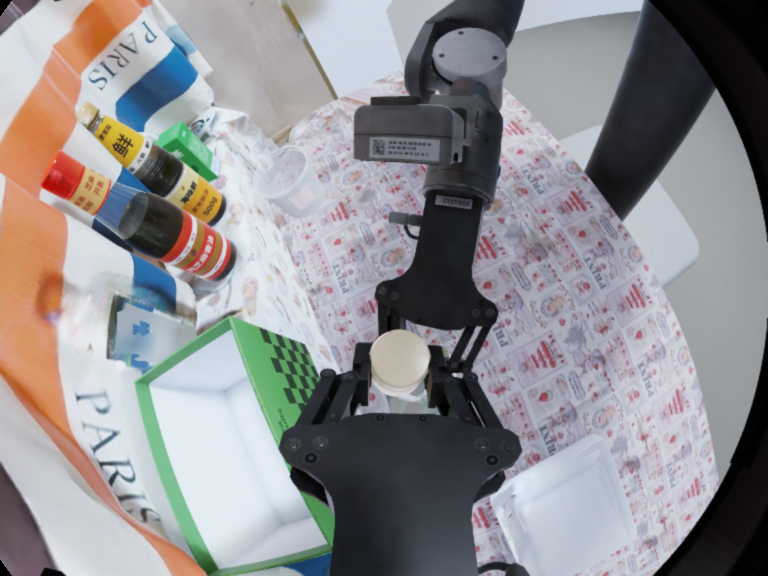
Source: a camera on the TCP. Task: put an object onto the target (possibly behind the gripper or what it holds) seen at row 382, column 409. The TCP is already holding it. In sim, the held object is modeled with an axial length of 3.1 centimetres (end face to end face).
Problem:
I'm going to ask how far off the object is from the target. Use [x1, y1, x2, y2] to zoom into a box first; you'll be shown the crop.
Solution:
[340, 300, 450, 410]
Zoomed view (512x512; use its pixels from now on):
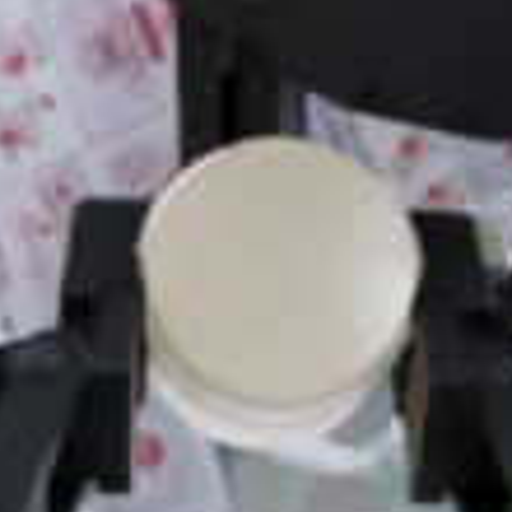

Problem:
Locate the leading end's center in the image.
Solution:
(264, 330)

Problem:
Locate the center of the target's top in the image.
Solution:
(322, 383)

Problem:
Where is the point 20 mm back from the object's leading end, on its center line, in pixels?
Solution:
(274, 292)

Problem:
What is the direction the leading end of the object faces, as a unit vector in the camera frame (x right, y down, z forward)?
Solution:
[-0.02, 0.45, 0.89]

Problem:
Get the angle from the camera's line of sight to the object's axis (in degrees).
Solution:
13

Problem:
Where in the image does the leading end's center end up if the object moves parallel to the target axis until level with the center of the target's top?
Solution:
(286, 333)

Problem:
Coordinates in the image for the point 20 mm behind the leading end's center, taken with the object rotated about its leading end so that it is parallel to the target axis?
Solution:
(226, 326)

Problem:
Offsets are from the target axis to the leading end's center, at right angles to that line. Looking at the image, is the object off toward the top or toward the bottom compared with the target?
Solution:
It's off toward the top of the image.

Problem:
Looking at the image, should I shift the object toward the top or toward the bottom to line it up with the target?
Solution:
Shift it toward the bottom of the image.

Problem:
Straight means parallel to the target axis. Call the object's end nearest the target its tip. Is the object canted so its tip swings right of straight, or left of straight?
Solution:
Left

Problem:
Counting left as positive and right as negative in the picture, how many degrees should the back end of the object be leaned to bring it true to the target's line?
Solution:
15°

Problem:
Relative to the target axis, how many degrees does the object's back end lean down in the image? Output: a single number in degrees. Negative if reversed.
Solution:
-11

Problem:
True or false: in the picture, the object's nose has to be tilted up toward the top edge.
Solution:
True
